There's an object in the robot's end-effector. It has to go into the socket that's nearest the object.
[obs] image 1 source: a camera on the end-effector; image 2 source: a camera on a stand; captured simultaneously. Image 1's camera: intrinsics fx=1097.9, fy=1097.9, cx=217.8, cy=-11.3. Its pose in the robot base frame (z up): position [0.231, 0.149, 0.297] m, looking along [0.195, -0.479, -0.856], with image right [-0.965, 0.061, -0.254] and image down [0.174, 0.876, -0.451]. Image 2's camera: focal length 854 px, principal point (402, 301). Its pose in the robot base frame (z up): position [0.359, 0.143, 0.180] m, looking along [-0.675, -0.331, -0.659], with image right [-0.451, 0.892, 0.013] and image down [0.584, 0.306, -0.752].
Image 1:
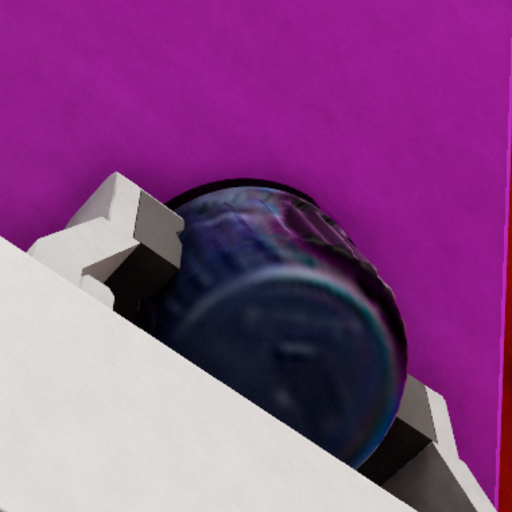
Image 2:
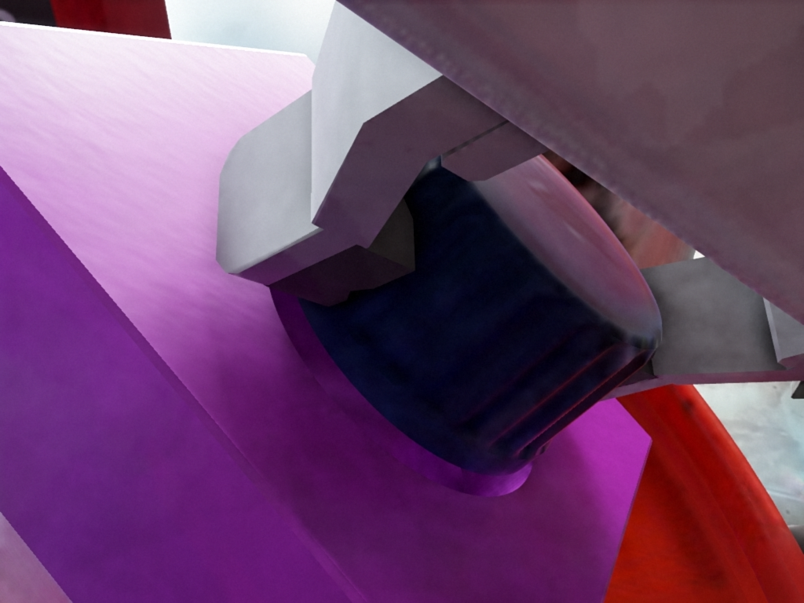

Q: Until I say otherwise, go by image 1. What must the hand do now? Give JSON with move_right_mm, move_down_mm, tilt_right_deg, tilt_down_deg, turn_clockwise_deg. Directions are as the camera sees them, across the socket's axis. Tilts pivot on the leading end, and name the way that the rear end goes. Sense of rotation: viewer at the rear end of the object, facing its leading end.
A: {"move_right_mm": -0.3, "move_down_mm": 0.4, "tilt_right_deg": 0, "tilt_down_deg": -1, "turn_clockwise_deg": 0}
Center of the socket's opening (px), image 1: (237, 313)
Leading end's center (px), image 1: (242, 316)
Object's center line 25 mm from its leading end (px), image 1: (278, 371)
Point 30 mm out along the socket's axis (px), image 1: (280, 377)
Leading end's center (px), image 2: (419, 331)
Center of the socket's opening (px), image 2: (409, 344)
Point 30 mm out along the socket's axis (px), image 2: (559, 205)
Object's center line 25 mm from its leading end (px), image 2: (545, 218)
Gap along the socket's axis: 2.4 mm
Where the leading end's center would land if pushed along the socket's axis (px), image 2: (408, 341)
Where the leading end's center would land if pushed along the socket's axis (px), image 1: (239, 311)
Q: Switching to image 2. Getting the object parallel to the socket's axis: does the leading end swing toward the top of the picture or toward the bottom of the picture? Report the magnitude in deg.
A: Down, 1 deg
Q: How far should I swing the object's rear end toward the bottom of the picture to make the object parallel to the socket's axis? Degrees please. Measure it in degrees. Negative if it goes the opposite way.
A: -1
